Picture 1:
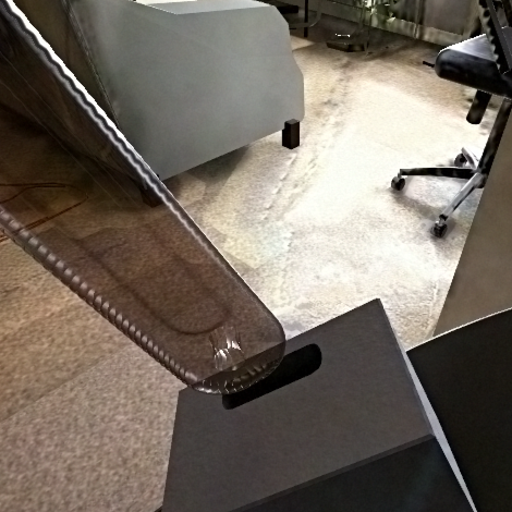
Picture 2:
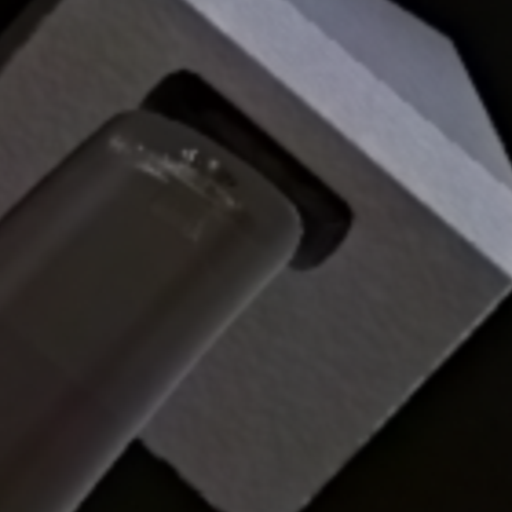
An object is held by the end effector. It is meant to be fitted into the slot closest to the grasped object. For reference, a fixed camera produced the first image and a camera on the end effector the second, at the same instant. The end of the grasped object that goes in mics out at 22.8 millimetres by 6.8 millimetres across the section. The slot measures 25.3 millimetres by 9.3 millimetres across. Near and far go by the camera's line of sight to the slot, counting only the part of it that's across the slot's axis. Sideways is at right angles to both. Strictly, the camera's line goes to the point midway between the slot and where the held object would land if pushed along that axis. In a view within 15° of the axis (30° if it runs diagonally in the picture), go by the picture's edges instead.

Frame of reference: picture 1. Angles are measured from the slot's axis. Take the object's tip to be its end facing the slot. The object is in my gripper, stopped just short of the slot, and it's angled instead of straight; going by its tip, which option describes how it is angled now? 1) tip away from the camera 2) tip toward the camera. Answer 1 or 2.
1

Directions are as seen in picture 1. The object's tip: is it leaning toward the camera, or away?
away

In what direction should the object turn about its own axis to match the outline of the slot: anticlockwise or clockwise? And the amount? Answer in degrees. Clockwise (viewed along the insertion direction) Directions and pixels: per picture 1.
clockwise, 7.2°

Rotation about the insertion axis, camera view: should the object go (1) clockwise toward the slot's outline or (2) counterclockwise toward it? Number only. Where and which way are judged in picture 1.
1
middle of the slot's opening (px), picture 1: [270, 376]
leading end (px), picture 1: [256, 375]
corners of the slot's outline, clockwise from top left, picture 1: [222, 384], [318, 339], [324, 368], [221, 414]
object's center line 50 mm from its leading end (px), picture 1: [55, 175]
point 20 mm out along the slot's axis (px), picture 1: [216, 313]
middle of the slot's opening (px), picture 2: [241, 170]
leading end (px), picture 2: [215, 174]
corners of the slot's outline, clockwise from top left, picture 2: [178, 57], [366, 217], [305, 284], [120, 125]
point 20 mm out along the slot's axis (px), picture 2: [215, 197]
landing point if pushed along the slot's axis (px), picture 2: [219, 170]
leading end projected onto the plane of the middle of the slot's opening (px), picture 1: [263, 384]

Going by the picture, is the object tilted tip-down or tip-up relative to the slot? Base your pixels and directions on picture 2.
tip-up

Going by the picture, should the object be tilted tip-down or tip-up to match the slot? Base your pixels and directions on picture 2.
tip-down
